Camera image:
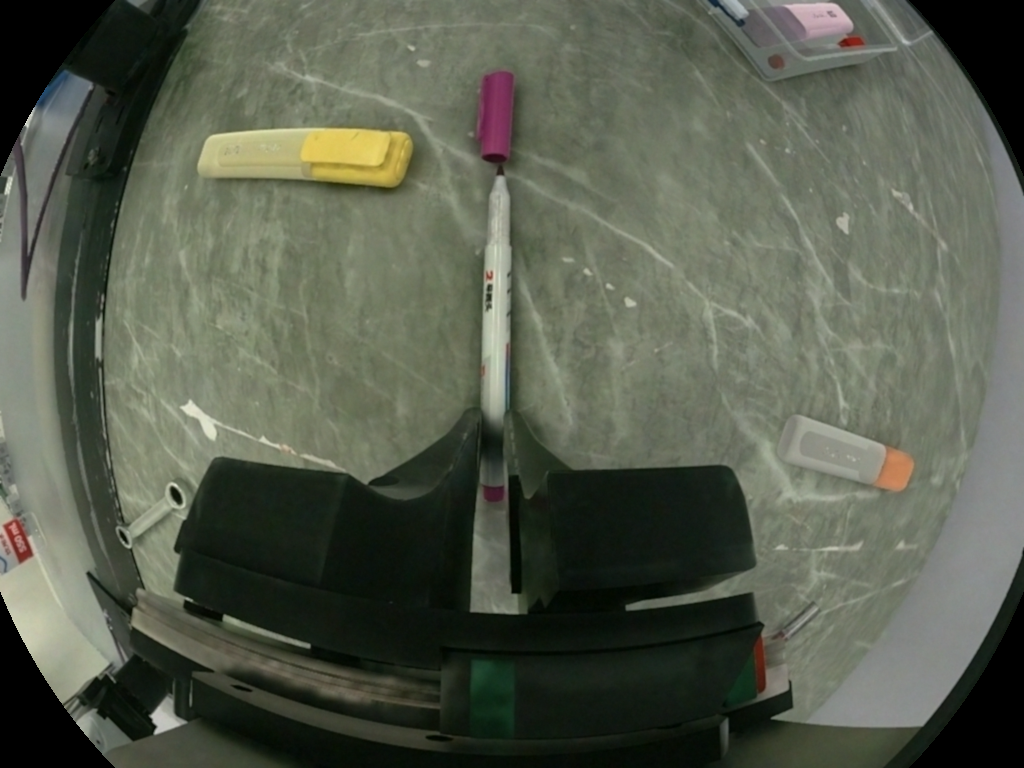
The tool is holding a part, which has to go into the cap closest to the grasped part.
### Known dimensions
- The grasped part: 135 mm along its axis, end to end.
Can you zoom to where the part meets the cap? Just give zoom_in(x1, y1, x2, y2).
zoom_in(460, 140, 560, 240)
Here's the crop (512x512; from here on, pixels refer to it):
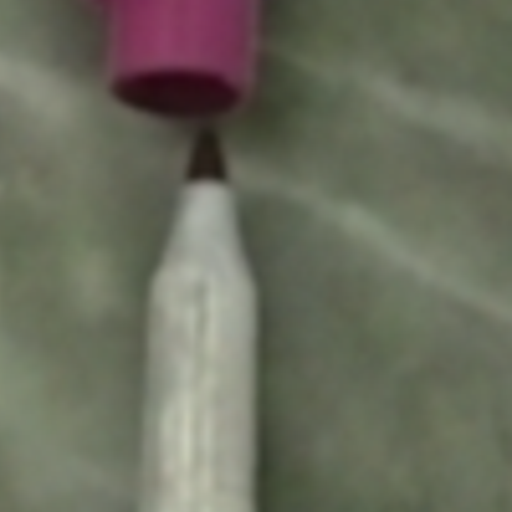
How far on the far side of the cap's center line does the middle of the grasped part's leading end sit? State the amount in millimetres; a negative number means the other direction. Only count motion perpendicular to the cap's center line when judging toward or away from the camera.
+4.4
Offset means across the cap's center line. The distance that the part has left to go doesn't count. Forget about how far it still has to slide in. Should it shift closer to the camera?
Yes
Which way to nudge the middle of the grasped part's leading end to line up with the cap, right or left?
left
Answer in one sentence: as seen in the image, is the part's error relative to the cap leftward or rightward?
Its error is rightward.
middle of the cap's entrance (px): (179, 93)
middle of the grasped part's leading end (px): (208, 131)
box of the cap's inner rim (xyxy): [118, 70, 240, 116]
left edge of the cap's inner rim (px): (117, 91)
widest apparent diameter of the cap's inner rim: 122 px
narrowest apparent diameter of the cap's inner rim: 45 px
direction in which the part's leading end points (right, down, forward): [0.02, -0.99, -0.12]
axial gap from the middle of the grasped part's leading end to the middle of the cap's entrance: 1.4 mm
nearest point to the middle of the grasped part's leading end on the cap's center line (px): (178, 109)
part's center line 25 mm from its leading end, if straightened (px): (193, 426)
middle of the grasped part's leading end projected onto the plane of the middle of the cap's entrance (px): (209, 116)
